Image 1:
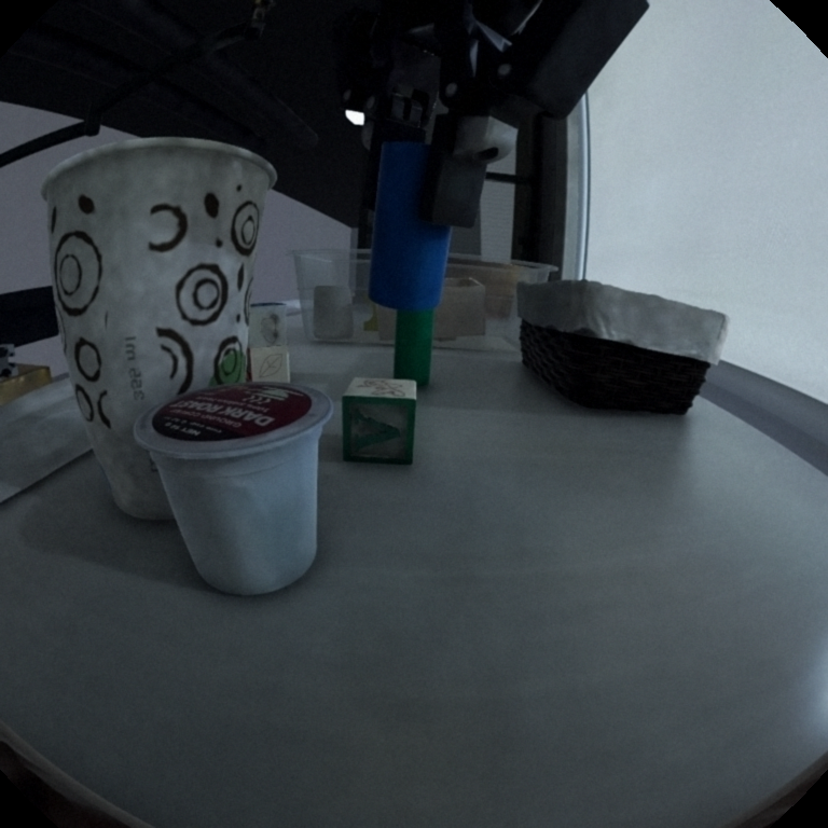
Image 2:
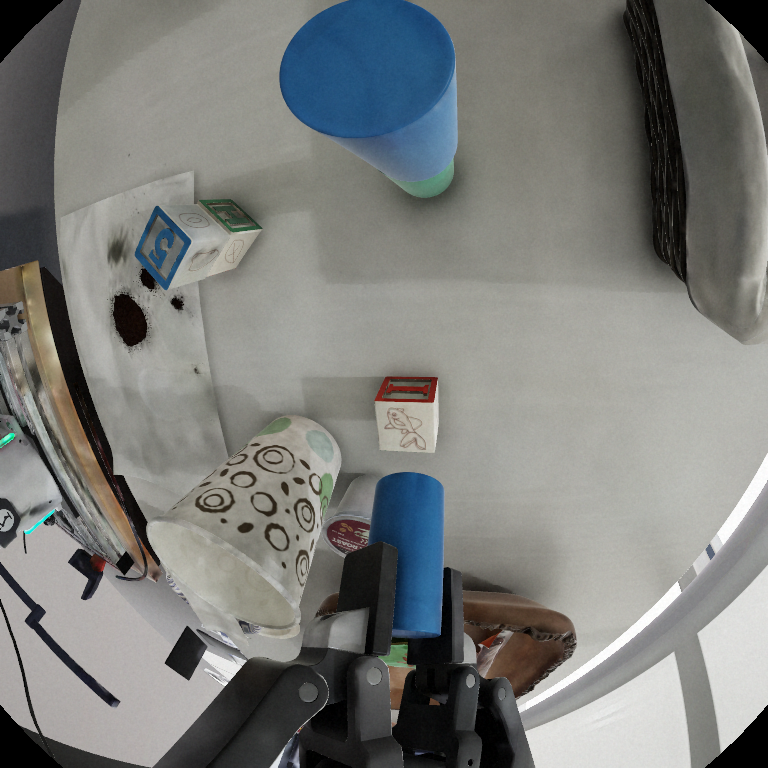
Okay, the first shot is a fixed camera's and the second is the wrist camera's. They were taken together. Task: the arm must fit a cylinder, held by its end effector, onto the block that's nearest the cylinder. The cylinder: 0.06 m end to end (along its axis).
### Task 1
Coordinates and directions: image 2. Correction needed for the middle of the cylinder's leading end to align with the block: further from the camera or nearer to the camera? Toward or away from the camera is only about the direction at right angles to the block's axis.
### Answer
nearer
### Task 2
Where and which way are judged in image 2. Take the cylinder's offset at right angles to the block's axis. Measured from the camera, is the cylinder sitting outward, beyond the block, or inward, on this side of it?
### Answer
Outward
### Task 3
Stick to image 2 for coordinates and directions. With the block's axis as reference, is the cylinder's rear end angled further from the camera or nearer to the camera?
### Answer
further
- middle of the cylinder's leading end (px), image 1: (403, 298)
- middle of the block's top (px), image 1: (381, 386)
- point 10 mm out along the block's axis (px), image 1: (382, 364)
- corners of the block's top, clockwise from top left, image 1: (353, 376), (416, 380), (416, 398), (341, 395)
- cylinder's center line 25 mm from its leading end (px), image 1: (411, 237)
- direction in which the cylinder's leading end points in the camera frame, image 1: [-0.12, 0.80, 0.59]
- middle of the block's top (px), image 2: (405, 428)
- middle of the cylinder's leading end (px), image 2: (409, 490)
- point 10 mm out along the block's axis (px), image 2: (402, 439)
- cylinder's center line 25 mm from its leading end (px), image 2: (405, 544)
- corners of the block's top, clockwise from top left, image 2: (373, 401), (434, 402), (434, 453), (378, 450)
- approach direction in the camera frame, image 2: [0.20, -0.43, 0.88]
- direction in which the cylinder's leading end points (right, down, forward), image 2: [0.11, -0.67, 0.73]
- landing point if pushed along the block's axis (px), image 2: (420, 438)
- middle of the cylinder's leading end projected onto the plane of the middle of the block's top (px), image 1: (399, 391)
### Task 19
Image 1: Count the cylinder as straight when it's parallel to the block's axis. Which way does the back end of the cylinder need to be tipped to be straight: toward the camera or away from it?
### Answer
The back end needs to be tipped away from the camera.
